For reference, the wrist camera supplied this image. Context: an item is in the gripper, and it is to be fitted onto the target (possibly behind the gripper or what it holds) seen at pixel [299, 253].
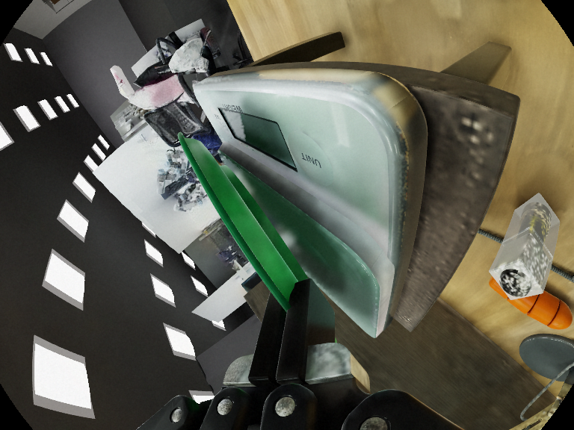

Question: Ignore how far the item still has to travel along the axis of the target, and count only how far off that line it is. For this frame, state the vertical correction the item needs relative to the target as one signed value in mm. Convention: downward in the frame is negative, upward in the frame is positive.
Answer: -20.4 mm

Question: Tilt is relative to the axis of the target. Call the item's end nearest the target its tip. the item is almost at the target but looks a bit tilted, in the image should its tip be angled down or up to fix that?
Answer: its tip should be angled up.

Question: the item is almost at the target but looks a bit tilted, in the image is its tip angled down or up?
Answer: its tip is angled down.

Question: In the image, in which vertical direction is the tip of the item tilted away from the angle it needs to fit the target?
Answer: Down
